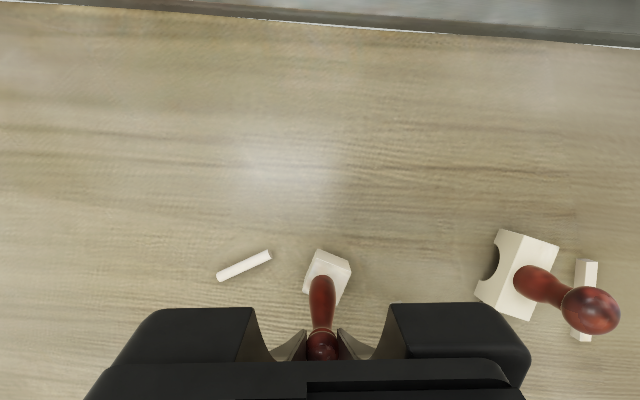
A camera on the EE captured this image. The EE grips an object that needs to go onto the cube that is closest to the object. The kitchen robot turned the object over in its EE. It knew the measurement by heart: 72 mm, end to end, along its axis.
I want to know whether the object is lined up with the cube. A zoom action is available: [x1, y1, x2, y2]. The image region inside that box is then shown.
[250, 230, 380, 360]
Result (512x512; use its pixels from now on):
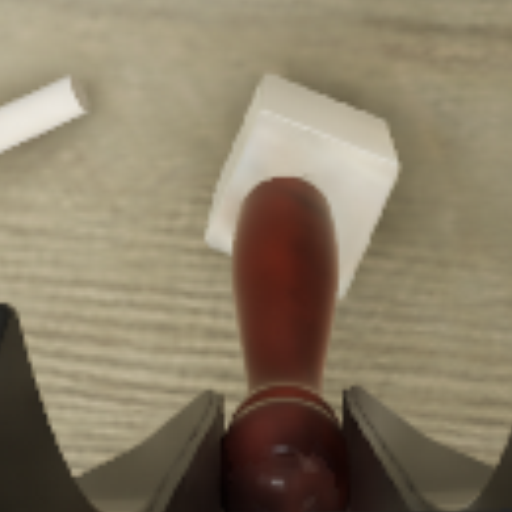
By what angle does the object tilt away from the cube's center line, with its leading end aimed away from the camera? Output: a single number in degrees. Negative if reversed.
-9
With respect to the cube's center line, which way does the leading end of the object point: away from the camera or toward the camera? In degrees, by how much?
Toward, 9°
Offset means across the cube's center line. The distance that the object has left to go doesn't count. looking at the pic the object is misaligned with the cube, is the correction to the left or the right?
to the right
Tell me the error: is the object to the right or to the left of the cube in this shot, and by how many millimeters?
To the left, 3.3 millimeters
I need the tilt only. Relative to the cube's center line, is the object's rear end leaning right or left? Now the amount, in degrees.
0°
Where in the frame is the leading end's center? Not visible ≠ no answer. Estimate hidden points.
[285, 216]
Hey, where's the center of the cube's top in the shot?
[302, 207]
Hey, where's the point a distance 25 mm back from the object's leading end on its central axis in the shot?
[285, 297]
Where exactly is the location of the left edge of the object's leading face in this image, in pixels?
[237, 217]
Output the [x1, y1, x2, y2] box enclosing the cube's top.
[203, 109, 402, 303]
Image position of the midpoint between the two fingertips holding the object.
[277, 413]
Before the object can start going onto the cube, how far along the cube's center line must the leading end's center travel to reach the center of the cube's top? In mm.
3.2 mm
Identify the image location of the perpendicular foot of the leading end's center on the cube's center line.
[302, 213]
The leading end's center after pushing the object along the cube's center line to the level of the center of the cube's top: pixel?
[285, 210]
